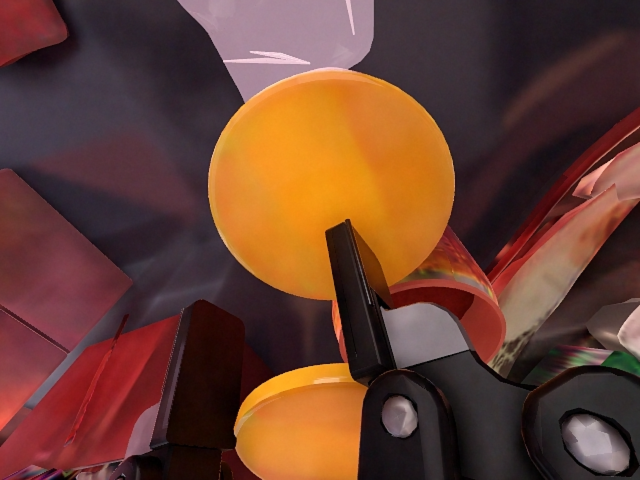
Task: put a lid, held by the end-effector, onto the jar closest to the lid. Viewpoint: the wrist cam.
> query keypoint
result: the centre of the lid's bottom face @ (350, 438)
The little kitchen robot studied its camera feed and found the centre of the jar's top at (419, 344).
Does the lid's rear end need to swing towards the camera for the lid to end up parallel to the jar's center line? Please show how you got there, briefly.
If it were straight, the lid would be seen about 68° from end-on
It's seen about 64° from end-on
Its rear end leans 68 - 64 = 4° towards the camera, so its leading end points away from the camera
Answer: No
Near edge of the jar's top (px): (415, 283)
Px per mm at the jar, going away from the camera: 1.7
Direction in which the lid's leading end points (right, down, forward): [0.06, -0.48, 0.87]
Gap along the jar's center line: 31.7 mm
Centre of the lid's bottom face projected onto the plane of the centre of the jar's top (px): (345, 345)
